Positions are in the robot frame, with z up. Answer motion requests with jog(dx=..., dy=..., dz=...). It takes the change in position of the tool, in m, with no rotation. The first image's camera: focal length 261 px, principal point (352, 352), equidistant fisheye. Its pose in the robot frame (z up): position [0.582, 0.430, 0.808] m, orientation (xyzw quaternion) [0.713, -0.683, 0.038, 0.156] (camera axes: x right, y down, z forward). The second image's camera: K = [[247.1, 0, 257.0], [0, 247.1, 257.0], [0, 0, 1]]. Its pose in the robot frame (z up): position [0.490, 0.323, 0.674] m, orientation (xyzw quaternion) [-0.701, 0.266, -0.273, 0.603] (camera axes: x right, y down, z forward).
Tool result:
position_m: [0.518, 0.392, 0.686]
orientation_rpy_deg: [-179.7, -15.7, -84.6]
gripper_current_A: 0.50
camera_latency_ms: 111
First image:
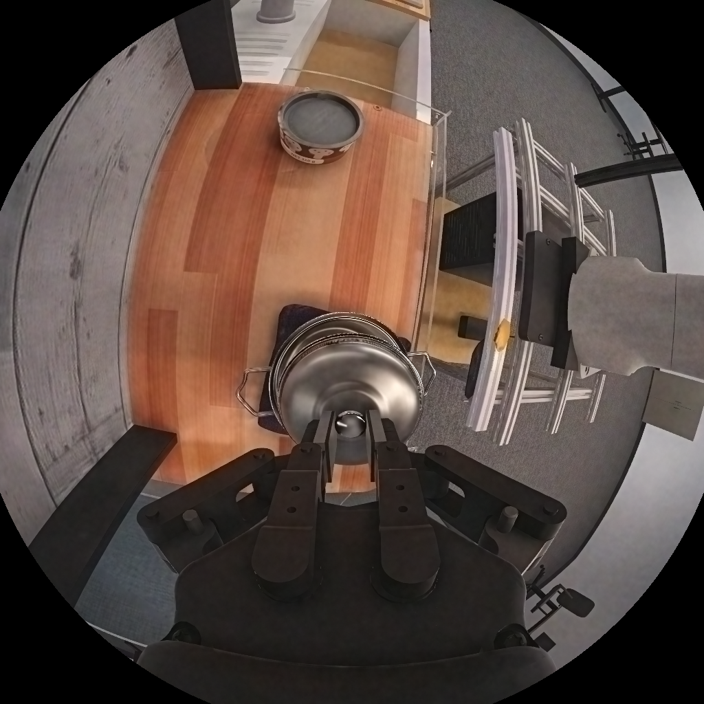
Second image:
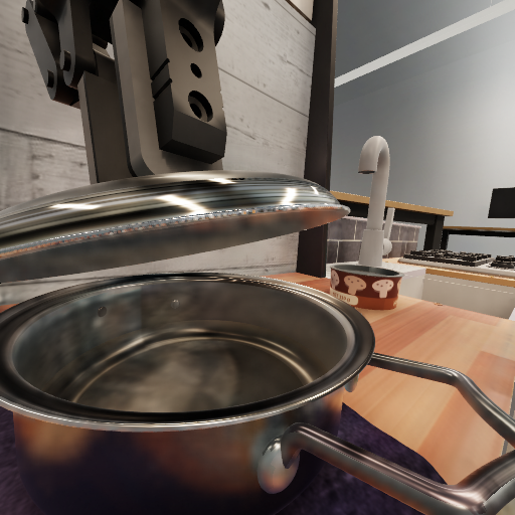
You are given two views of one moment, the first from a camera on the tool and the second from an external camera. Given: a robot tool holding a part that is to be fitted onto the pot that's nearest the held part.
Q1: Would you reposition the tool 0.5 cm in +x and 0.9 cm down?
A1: jog(dx=0.005, dy=0.000, dz=-0.009)
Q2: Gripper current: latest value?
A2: 0.50 A
